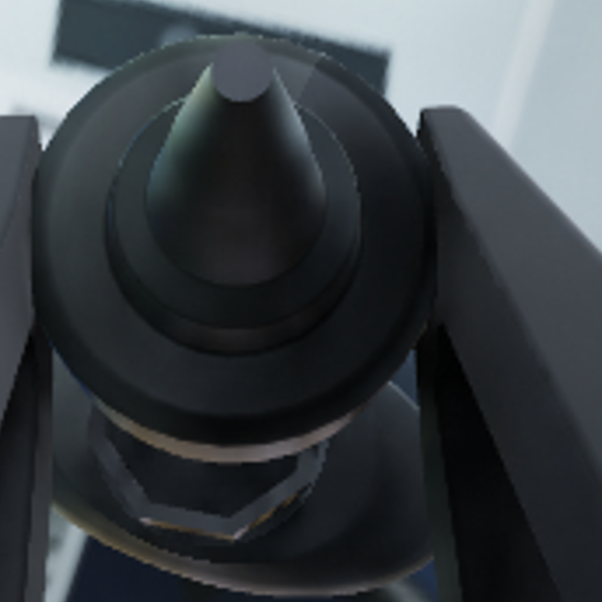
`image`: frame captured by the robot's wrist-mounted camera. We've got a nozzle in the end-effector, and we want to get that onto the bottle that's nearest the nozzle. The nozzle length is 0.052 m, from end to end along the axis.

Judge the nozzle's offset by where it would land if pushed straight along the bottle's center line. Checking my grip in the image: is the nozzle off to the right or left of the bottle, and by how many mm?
Right, 2.2 mm
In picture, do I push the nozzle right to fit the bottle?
No
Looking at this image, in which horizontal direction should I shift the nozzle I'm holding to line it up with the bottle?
To the left.
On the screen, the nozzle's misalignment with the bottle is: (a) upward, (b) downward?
(a) upward
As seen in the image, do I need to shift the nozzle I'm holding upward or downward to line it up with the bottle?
downward
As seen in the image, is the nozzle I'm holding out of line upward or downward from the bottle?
upward
